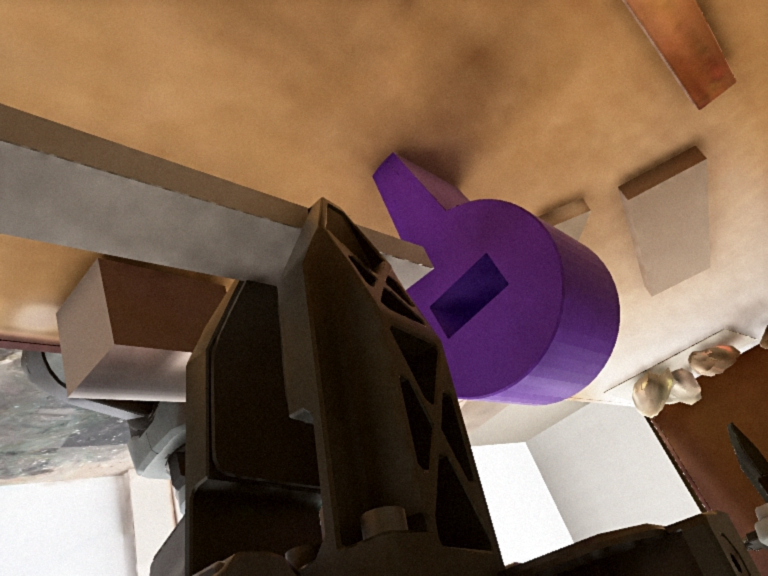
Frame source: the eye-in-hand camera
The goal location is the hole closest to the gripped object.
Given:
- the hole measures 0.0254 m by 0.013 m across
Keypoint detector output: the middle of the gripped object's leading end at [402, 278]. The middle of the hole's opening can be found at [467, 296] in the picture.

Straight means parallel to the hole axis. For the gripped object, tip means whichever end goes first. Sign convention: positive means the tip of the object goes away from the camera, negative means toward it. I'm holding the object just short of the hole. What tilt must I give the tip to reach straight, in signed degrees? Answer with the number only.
-4

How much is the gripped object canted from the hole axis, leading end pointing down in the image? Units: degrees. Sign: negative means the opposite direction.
-1

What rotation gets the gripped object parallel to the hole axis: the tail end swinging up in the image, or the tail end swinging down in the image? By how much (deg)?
1 degree up

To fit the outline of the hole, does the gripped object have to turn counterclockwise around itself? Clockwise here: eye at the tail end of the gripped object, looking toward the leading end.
yes

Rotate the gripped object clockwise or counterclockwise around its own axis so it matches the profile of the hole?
counterclockwise

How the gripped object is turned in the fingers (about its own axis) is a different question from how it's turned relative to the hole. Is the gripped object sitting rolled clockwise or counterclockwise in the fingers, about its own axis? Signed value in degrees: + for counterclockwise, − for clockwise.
2

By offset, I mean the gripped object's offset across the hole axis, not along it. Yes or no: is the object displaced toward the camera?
No

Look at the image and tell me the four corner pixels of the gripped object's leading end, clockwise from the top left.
[373, 286], [422, 246], [434, 268], [383, 308]

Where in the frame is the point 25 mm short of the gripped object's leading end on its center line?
[343, 261]

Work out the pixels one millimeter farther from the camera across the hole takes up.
2.8

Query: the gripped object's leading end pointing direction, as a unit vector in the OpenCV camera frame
[0.61, 0.15, 0.77]

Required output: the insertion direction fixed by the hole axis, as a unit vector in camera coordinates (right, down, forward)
[0.66, 0.19, 0.73]

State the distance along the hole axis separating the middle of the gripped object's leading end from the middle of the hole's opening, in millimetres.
20.7

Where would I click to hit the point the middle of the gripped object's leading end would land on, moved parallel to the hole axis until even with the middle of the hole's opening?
[445, 291]

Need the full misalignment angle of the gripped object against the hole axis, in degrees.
4

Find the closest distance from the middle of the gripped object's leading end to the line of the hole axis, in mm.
8.4
